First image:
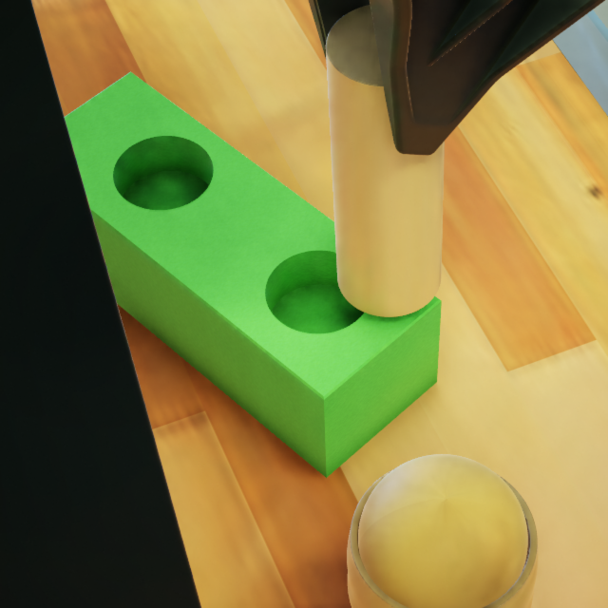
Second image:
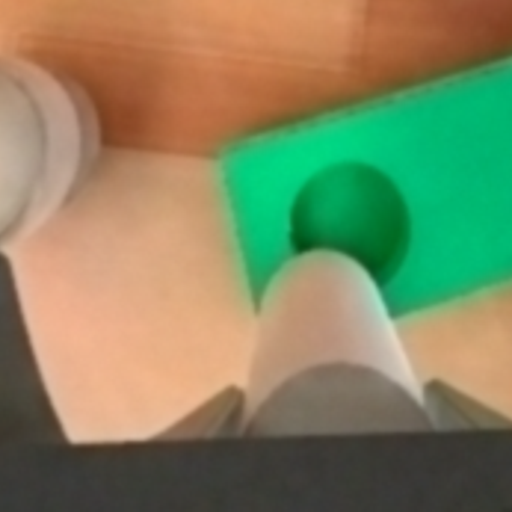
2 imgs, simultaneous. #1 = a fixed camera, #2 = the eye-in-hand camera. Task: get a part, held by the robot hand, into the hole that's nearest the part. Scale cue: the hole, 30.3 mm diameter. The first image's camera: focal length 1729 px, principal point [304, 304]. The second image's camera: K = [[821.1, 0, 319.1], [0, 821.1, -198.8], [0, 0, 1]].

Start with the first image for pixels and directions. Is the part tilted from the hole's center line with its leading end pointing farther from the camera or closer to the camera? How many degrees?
0 degrees

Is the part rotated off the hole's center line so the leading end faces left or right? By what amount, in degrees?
1 degree right

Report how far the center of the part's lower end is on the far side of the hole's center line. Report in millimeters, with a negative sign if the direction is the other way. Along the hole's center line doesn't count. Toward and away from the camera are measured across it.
3

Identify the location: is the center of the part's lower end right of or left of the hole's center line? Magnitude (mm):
20 mm right

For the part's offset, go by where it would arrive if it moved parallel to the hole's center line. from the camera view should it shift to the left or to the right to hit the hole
to the left
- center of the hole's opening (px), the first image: [318, 291]
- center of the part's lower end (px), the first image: [389, 276]
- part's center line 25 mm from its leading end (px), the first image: [388, 218]
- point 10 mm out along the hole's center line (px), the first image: [317, 269]
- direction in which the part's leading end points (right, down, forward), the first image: [0.05, 0.62, 0.79]
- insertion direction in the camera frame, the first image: [0.03, 0.61, 0.79]
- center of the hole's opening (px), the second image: [349, 227]
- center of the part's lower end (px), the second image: [321, 319]
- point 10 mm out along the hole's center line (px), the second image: [351, 234]
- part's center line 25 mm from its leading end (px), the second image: [324, 350]
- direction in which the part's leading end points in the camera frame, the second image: [-0.03, 0.34, 0.94]
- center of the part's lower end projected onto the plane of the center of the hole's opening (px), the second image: [321, 316]
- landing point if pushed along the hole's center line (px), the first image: [389, 281]

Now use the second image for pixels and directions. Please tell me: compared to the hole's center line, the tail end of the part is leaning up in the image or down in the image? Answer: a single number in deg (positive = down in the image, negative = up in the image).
-1

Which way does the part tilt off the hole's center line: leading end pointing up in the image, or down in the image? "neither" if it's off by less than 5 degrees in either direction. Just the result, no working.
neither

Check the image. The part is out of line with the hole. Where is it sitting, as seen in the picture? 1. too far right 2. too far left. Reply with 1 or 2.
2

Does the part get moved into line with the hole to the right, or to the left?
right
